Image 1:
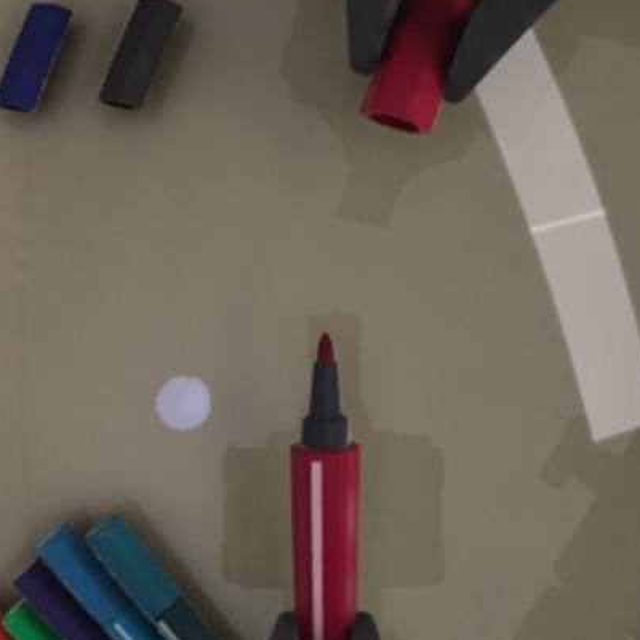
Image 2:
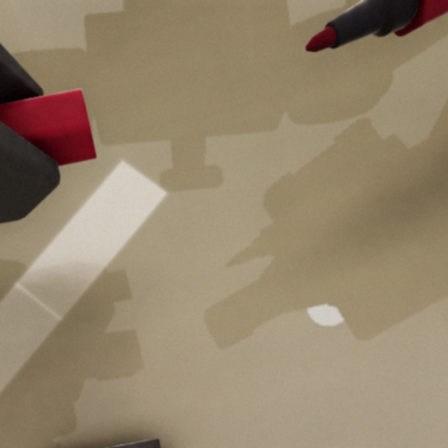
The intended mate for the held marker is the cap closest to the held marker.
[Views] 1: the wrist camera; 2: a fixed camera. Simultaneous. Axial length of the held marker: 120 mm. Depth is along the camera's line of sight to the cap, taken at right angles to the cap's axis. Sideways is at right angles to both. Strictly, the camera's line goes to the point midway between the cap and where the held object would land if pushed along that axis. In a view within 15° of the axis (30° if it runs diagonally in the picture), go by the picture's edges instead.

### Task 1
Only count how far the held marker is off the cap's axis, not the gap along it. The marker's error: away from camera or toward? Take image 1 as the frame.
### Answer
Toward the camera.
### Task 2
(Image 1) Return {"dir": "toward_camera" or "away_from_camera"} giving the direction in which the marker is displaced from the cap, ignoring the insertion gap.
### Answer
{"dir": "toward_camera"}
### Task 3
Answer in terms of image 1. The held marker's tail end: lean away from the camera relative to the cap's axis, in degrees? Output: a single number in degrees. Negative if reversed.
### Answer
-1.5
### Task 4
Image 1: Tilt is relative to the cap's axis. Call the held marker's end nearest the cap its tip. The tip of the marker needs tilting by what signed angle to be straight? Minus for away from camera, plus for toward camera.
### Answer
+1.5°
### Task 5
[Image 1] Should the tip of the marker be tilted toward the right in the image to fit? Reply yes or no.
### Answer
yes
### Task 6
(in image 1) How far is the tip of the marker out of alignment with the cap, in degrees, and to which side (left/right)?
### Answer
16.5 degrees, left
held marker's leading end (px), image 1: (325, 332)
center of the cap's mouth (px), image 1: (394, 122)
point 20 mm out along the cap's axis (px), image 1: (354, 237)
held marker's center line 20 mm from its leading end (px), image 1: (325, 459)
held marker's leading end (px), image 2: (305, 49)
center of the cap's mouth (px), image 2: (89, 123)
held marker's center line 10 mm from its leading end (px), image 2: (360, 20)
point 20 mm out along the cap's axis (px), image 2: (205, 100)
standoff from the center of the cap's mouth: 35 mm
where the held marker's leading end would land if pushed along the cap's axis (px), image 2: (82, 92)
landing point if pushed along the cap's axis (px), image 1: (398, 113)
